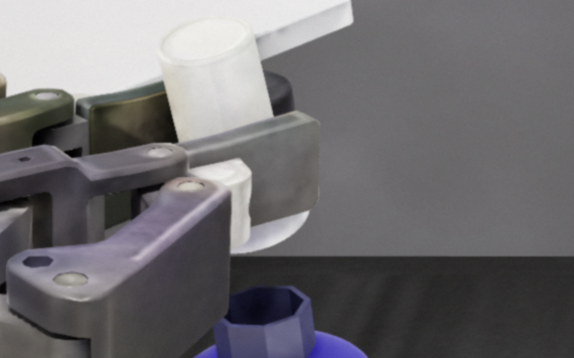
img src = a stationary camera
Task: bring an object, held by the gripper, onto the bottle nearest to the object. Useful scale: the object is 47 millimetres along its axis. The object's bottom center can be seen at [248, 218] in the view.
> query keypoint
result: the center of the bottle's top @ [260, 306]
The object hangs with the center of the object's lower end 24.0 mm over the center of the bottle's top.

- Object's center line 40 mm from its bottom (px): [211, 66]
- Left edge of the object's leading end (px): [185, 231]
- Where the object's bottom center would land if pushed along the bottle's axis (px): [261, 312]
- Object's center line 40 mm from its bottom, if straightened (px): [225, 53]
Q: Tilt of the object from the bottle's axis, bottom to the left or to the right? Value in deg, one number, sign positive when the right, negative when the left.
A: 5
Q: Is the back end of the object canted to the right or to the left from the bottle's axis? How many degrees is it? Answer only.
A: Left, 5°
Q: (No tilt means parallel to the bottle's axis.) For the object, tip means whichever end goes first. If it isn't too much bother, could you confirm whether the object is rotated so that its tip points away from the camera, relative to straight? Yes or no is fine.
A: Yes
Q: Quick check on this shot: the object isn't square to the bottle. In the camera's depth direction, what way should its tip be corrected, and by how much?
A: Toward the camera, 8°
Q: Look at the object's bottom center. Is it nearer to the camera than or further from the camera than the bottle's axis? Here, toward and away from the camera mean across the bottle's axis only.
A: Nearer
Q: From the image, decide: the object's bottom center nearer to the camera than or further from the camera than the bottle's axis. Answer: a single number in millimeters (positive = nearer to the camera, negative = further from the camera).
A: 3.3
